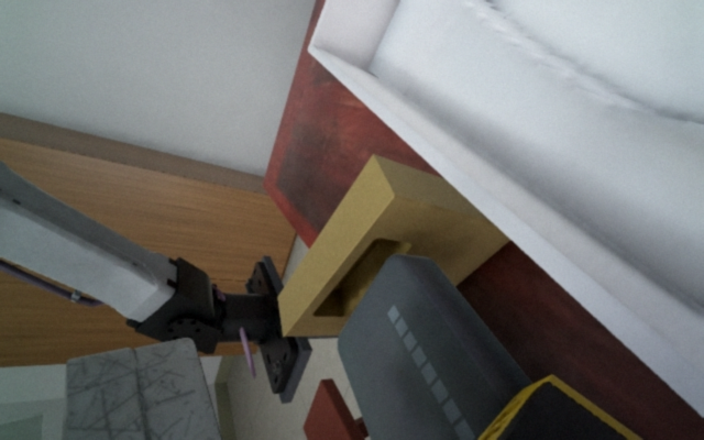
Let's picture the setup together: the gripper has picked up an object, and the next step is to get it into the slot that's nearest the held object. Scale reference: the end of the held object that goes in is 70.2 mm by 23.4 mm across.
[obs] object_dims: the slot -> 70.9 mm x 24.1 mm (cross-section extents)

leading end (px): (377, 298)
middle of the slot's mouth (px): (358, 282)
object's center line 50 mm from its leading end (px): (428, 390)
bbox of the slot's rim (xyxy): [310, 237, 414, 316]
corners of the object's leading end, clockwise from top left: (389, 251), (423, 256), (368, 335), (335, 337)
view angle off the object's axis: 58°
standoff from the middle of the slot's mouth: 11 mm
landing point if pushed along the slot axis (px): (371, 281)
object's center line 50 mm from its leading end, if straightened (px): (414, 401)

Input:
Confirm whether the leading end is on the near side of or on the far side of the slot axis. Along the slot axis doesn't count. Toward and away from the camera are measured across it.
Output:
far side

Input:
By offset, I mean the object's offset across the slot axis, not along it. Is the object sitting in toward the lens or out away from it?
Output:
out

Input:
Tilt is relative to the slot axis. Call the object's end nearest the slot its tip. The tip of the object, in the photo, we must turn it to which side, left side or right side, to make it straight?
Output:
right

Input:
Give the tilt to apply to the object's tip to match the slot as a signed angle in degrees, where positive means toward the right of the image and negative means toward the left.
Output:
+8°

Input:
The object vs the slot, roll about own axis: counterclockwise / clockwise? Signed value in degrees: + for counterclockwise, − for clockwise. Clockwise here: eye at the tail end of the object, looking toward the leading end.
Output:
1

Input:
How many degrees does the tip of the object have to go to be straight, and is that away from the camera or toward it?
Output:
7°, toward the camera

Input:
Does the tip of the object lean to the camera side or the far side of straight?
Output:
It leans to the far side, by 7°.
